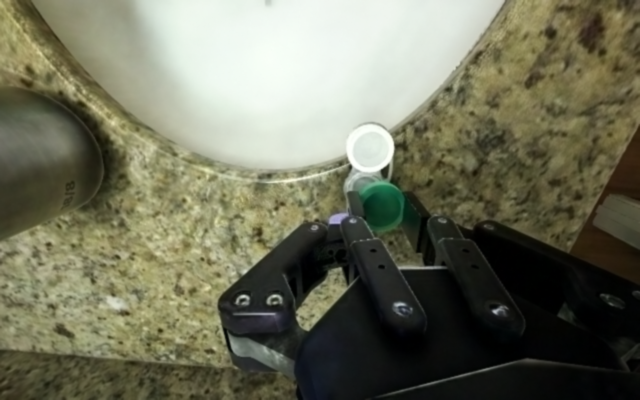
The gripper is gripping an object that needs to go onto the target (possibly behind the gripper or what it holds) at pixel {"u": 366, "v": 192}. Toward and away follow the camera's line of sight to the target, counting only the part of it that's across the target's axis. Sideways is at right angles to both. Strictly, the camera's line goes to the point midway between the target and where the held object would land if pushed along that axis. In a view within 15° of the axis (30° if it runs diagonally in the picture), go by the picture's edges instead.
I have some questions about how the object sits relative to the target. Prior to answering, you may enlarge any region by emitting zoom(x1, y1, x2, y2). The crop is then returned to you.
zoom(330, 160, 430, 260)
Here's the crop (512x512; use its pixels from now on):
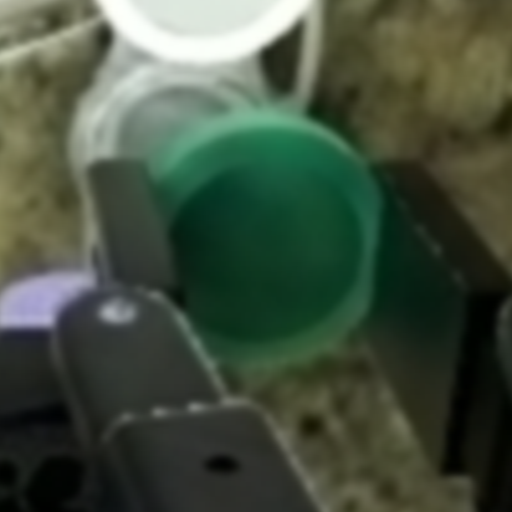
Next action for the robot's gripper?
Tilt the object's tail end 2.4 deg to the far side, pivoting on its leading end. Shift the object 0.0049 m left and 0.0025 m to the near side. Then push it straight on.
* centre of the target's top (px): [185, 165]
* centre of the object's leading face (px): [249, 225]
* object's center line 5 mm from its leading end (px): [256, 241]
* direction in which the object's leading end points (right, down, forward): [0.03, -0.35, 0.94]
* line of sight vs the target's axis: 23.1 deg
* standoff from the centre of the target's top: 0.0194 m
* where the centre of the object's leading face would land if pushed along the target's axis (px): [225, 168]
